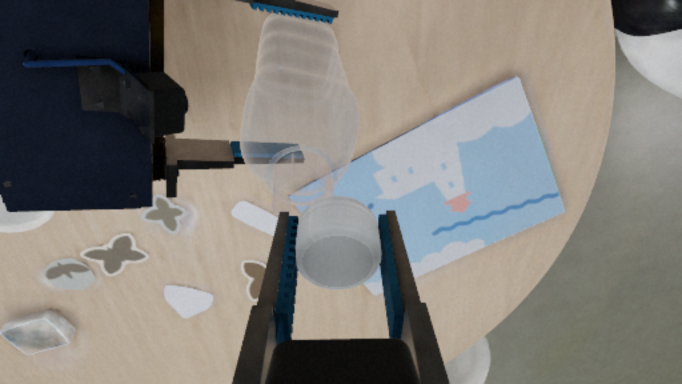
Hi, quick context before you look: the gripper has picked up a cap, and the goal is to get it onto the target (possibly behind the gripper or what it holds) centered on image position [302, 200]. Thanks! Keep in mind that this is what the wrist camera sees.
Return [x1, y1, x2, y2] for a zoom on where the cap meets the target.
[220, 140, 410, 330]
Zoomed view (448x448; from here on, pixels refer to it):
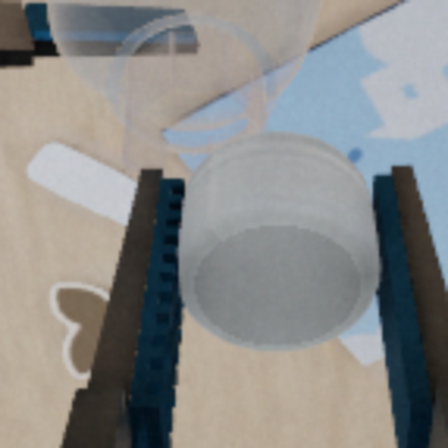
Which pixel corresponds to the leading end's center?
[276, 200]
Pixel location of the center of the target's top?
[194, 142]
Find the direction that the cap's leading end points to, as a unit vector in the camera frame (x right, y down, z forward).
[-0.01, -0.56, 0.83]
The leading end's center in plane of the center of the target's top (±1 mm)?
no
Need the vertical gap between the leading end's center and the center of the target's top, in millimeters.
13 mm
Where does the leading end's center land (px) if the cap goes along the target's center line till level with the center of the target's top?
[270, 156]
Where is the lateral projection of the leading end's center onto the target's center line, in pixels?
[196, 186]
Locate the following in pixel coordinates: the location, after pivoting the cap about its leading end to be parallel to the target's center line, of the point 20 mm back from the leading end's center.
[289, 282]
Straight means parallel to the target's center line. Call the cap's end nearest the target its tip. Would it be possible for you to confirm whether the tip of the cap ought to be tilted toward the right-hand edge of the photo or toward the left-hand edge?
It ought to be tilted toward the left-hand edge.
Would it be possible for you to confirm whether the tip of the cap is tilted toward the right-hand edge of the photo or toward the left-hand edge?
It is tilted toward the right-hand edge.
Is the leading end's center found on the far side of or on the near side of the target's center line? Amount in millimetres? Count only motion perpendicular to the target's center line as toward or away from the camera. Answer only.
far side, 5 mm
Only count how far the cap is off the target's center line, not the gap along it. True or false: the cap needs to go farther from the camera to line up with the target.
False
